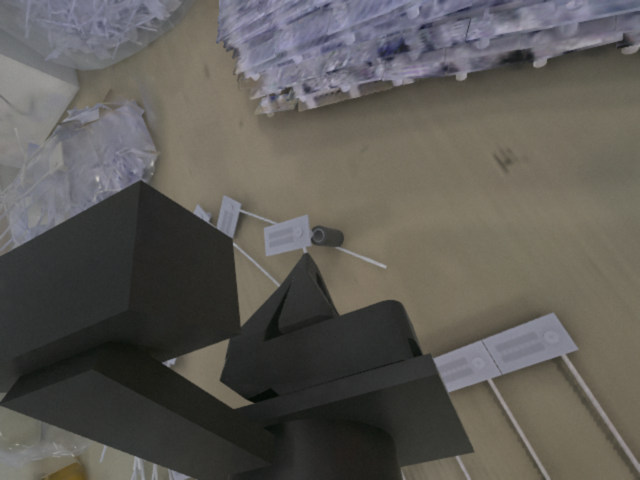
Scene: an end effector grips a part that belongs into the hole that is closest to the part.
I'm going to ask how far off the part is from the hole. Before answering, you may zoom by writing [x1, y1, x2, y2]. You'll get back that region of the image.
[260, 180, 360, 280]
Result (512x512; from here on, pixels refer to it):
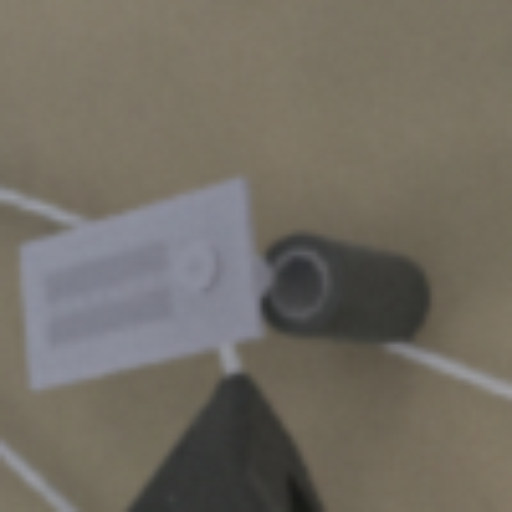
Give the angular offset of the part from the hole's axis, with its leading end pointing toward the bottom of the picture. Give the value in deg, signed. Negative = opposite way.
1
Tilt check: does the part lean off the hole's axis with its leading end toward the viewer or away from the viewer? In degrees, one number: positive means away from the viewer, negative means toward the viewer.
-6
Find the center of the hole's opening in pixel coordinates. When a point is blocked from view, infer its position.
[298, 284]
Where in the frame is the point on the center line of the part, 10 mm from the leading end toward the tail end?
[204, 269]
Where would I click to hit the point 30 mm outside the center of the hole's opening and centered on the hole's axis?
[176, 263]
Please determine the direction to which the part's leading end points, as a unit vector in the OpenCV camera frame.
[0.57, 0.10, 0.82]
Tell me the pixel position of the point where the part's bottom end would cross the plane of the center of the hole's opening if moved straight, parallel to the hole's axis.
[295, 285]
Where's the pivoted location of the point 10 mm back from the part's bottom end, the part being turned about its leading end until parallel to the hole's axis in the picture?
[211, 271]
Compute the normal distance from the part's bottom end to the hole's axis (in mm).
1 mm
